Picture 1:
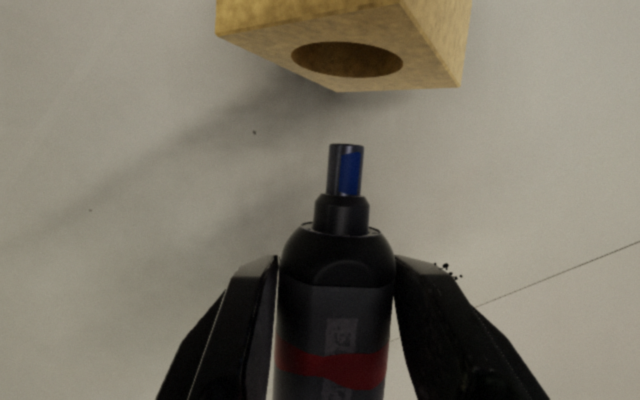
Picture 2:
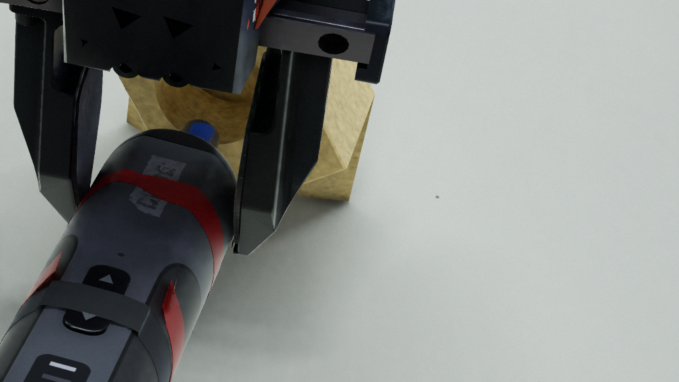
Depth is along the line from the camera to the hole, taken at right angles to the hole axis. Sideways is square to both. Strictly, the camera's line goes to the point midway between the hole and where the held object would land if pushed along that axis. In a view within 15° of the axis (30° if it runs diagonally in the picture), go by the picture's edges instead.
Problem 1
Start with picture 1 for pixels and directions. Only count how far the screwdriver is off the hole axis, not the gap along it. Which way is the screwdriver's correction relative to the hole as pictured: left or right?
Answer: Left
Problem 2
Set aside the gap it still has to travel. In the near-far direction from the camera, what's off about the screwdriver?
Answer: It's too far from the camera.
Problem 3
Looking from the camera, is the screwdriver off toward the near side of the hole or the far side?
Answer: Far side
